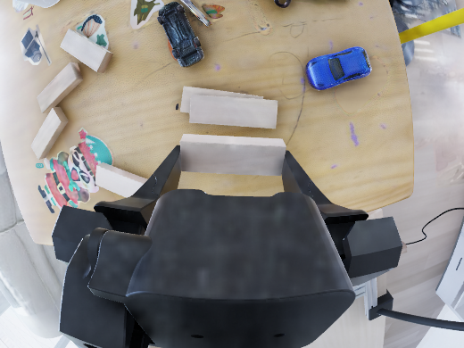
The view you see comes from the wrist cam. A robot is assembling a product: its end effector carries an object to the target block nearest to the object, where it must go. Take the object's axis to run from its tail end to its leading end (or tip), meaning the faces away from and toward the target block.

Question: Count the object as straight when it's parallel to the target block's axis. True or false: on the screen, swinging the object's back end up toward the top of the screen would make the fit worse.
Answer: False
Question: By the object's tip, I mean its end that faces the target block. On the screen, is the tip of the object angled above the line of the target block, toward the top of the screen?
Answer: Yes
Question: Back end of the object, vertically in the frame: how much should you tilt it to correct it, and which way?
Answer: 15.0°, up
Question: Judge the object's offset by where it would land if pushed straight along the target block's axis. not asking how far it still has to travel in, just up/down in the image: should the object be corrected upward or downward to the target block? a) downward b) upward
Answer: b
